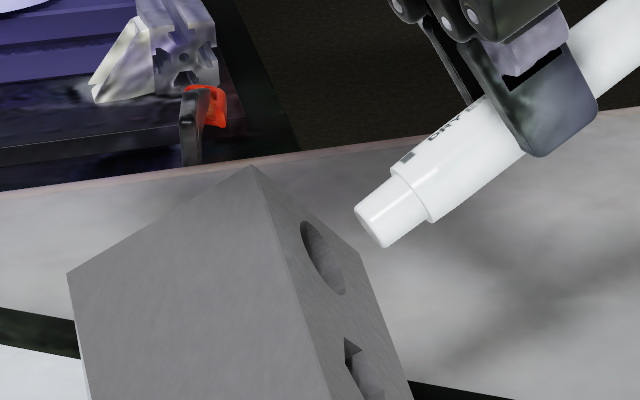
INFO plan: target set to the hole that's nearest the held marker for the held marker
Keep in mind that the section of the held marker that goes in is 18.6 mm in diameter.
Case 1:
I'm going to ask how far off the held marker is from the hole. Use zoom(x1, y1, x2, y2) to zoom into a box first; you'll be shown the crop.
zoom(250, 90, 550, 390)
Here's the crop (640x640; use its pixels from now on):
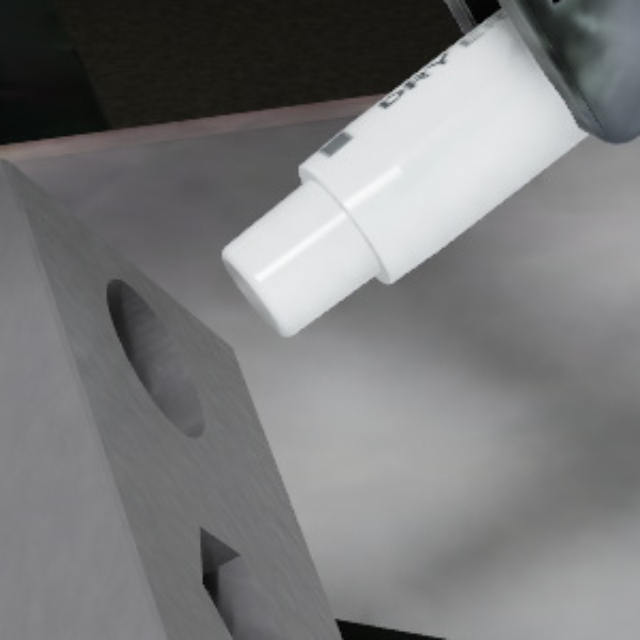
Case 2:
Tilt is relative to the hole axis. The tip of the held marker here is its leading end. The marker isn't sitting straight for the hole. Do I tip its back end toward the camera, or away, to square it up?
Toward
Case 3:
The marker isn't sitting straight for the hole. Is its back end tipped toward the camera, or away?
Away
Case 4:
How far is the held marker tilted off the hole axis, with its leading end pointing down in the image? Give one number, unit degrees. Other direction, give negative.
8
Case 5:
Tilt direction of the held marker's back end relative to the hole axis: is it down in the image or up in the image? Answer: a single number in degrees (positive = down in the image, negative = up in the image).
-8
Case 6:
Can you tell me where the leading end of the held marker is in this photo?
(251, 296)
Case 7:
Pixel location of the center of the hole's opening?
(155, 358)
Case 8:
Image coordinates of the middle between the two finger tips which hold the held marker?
(613, 77)
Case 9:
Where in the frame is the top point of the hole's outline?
(111, 279)
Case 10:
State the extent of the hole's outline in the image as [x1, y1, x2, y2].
[106, 278, 204, 438]
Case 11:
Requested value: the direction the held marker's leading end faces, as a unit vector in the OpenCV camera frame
[-0.79, 0.60, -0.09]
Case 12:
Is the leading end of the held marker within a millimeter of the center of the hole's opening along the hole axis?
No
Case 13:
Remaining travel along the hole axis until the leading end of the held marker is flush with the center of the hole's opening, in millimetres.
14.1 mm
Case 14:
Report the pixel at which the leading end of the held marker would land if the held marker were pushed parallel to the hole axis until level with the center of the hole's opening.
(152, 352)
